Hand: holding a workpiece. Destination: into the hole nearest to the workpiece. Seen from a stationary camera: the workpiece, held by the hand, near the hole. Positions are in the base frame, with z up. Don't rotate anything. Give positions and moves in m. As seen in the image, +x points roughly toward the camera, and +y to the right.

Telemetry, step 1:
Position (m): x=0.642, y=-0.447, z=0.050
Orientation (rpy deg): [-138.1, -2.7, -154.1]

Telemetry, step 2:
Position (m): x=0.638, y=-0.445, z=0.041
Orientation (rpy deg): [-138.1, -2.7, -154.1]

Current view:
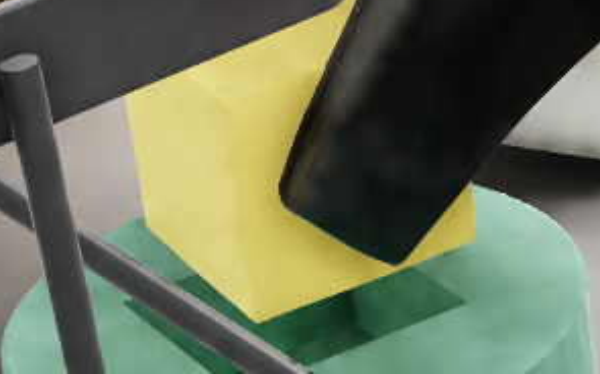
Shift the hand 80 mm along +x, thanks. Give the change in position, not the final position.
x=0.080, y=0.000, z=0.000
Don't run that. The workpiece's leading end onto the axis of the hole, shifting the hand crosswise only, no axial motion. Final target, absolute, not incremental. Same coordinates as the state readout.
x=0.643, y=-0.449, z=0.041
